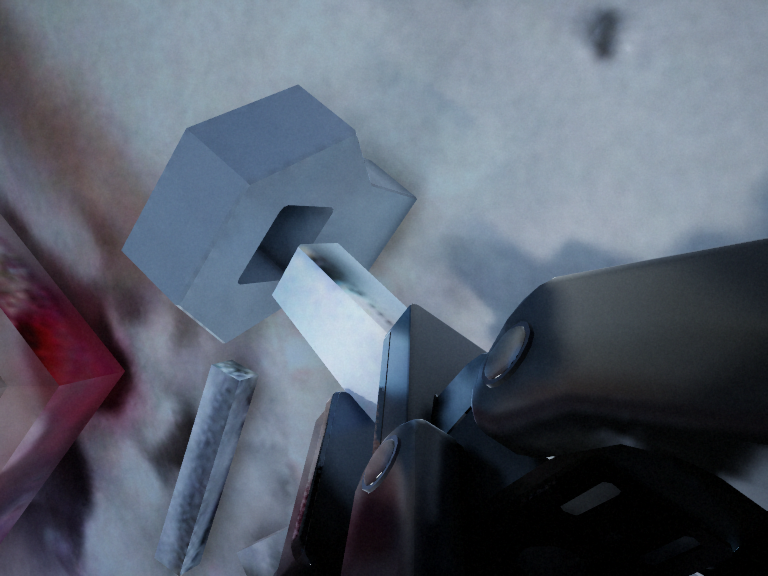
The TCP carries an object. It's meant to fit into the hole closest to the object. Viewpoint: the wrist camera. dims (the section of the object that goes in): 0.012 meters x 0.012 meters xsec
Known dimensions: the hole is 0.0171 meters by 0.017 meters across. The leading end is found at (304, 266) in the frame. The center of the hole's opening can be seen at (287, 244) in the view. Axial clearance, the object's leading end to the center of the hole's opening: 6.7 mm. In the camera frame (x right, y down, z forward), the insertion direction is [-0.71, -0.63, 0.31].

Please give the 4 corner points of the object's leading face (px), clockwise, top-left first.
(296, 243), (341, 242), (311, 287), (265, 292)
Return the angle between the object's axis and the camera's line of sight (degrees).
63.1 degrees
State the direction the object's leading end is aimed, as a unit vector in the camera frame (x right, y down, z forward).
[-0.64, -0.67, 0.37]
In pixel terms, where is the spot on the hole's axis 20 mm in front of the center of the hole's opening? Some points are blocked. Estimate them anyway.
(366, 316)
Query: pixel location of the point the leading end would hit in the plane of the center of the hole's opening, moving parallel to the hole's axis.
(278, 243)
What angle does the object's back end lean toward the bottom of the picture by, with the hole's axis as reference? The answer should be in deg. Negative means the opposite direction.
4.9
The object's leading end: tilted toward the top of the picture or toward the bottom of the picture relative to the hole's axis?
Up
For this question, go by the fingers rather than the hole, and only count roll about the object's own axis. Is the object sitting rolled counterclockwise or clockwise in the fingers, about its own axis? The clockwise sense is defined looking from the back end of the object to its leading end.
Counterclockwise
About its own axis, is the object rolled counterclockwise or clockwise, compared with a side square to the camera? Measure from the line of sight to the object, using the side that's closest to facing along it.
Counterclockwise
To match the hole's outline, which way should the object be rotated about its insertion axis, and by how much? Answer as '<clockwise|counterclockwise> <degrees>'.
clockwise 4.4
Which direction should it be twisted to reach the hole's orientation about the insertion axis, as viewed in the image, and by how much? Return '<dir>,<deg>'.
clockwise,4.4
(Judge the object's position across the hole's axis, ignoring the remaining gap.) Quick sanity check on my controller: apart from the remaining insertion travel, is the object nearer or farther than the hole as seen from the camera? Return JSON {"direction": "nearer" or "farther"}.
{"direction": "nearer"}
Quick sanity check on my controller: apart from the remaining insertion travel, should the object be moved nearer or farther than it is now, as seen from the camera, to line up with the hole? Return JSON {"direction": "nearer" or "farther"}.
{"direction": "farther"}
